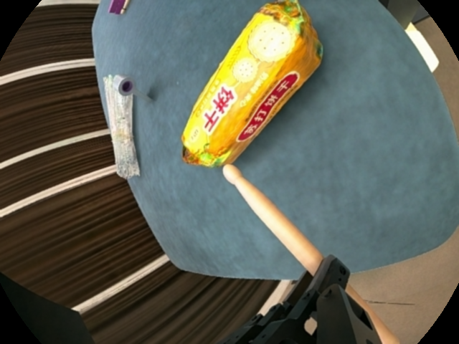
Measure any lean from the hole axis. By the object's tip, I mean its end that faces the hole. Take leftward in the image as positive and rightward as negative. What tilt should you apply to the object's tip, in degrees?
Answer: 10.5°
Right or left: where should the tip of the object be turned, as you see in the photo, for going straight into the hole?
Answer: left
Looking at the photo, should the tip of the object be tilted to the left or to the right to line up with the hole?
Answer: To the left.
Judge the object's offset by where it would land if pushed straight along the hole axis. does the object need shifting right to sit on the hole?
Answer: yes
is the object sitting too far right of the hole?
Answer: no
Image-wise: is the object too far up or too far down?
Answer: Too far down
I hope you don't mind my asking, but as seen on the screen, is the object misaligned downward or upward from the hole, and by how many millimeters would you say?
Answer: Downward, 5.1 mm
